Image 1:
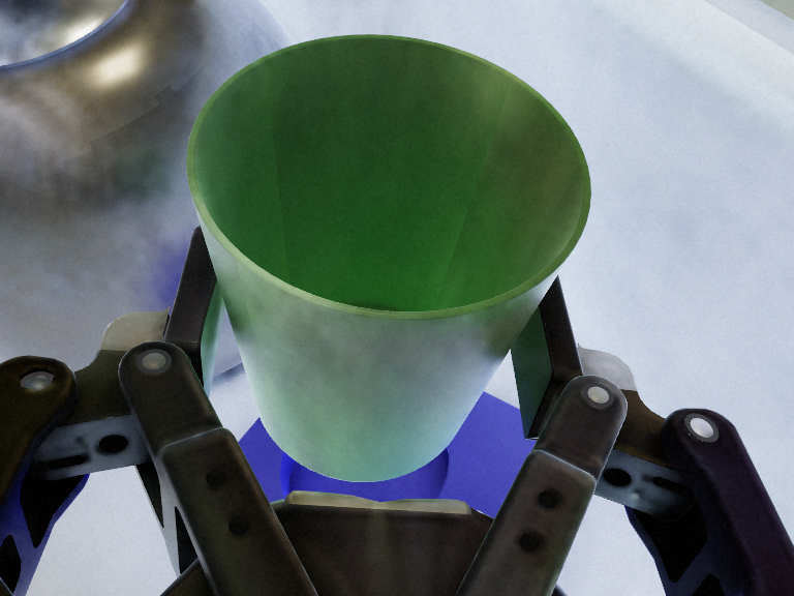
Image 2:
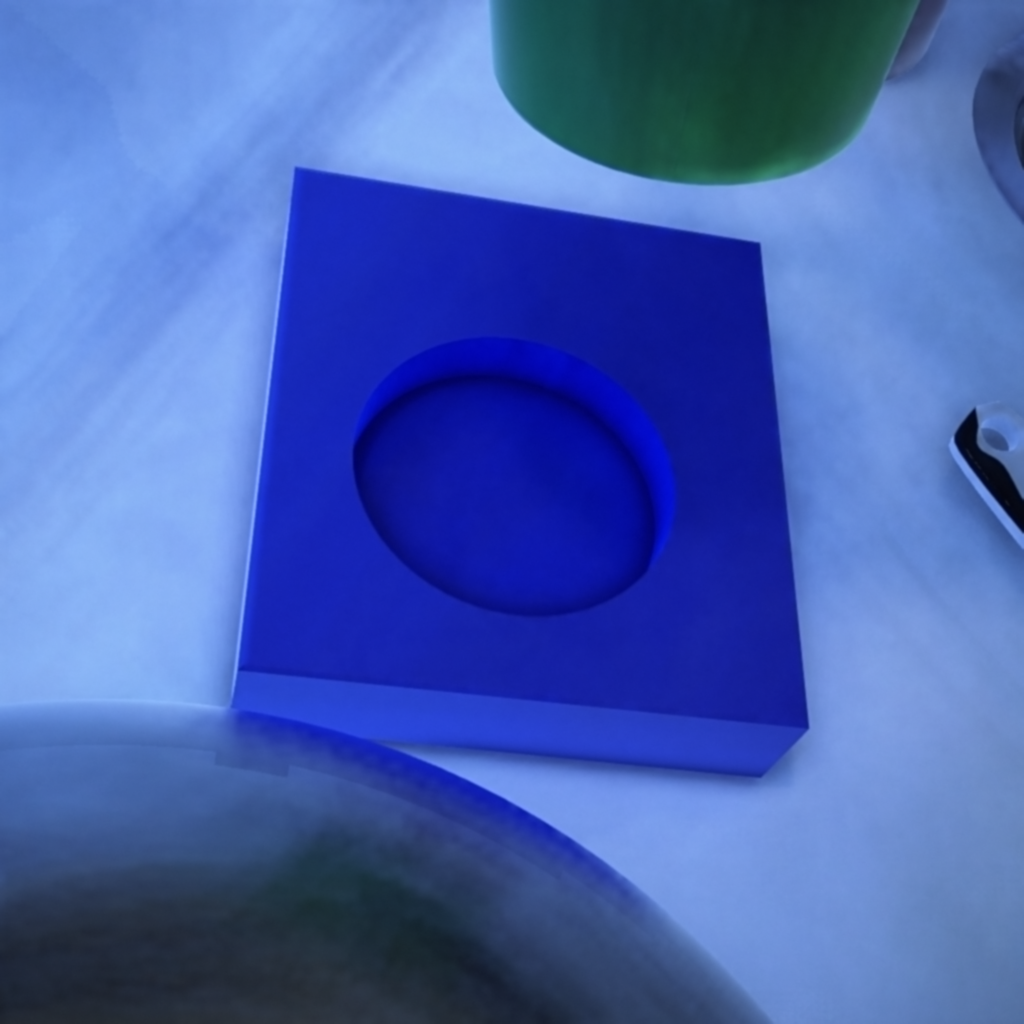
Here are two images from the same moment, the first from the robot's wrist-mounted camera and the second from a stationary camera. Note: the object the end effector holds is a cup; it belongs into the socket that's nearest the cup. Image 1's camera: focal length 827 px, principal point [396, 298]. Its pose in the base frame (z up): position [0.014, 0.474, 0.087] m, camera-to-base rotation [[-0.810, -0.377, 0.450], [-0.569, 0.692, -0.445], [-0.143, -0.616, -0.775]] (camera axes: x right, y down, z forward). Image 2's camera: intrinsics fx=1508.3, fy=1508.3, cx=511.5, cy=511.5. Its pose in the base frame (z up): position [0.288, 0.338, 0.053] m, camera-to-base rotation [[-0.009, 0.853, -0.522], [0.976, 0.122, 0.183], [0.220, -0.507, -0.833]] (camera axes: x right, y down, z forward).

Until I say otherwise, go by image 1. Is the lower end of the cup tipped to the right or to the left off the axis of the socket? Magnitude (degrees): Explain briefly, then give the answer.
Lower end at [361, 387]
50 mm back along its center line: [378, 269]
If it were straight, that would be at [321, 268]
The difference has a component of 52.7 px to the right
At about 4.5 px/mm, that's 52.7 / 4.5 = 11.7 mm
Its back end leans asin(11.7 / 50) = 14° that way, so its lower end points to the left
Answer: 14 deg left
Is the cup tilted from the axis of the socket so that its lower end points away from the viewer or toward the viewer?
away
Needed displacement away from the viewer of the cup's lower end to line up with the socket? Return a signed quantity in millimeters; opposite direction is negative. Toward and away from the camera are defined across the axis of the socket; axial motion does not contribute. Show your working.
Image 1: lower end at [361, 387], socket at [363, 461]
Image 2: lower end at [678, 85], socket at [517, 469]
Let g be the gap along the axis, d the offset away from image 1's camera, and s the offset to the right in image 1
s ≈ 6.9 mm
In image 1 it looks 18.4 mm out along the axis: 0.49 g + 0.87 d - 0.02 s = 18.4
In image 2 it looks 63.1 mm out along the axis: 0.58 g - 0.78 d + 0.25 s = 63.1
Solving: g = 76.5 mm, d = -21.8 mm
Answer: 21.8
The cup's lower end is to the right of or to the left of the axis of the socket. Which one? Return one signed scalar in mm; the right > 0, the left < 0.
6.9
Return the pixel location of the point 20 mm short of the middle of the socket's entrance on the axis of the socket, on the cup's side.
[353, 434]
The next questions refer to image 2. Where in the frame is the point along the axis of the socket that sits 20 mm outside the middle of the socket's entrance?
[542, 408]
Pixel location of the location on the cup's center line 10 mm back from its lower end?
[689, 24]
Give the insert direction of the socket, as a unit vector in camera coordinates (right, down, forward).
[-0.22, 0.51, 0.83]
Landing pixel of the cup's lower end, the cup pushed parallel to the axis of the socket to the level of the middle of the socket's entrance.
[554, 380]
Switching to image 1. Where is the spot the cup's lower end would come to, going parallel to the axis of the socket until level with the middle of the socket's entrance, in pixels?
[401, 507]
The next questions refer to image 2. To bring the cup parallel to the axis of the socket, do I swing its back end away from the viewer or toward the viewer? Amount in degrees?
9 deg toward
